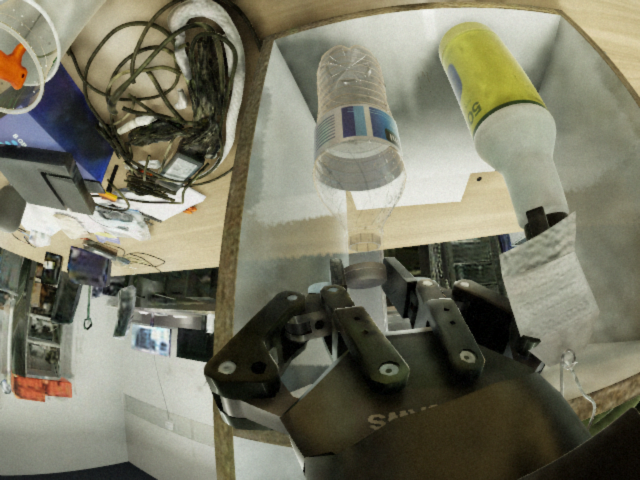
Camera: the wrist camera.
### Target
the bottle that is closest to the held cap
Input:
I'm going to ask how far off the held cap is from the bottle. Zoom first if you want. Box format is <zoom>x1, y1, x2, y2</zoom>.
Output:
<zoom>320, 220, 420, 320</zoom>
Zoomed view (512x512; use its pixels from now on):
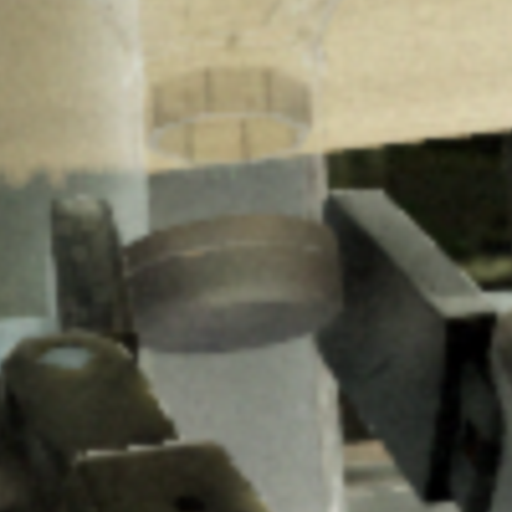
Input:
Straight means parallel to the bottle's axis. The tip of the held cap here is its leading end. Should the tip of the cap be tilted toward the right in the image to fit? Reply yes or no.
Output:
yes
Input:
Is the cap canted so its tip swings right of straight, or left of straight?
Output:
Left
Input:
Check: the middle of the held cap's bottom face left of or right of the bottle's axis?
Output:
Left
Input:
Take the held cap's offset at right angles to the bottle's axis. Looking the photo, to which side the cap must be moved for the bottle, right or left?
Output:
Right
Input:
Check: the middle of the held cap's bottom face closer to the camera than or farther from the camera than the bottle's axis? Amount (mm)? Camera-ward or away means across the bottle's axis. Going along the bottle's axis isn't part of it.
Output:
Closer, 5.8 mm
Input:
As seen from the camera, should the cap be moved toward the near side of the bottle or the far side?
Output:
far
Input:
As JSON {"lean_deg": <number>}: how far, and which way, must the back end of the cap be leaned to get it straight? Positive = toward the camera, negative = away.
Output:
{"lean_deg": -2.3}
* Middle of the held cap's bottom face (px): (223, 250)
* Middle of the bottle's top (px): (228, 140)
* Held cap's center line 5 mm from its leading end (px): (228, 292)
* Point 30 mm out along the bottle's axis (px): (240, 381)
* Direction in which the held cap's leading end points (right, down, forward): [-0.07, -0.92, 0.40]
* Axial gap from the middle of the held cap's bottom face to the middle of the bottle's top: 15.5 mm
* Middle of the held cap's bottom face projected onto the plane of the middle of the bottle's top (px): (217, 125)
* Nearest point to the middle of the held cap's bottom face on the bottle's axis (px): (235, 262)
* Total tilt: 4.6°
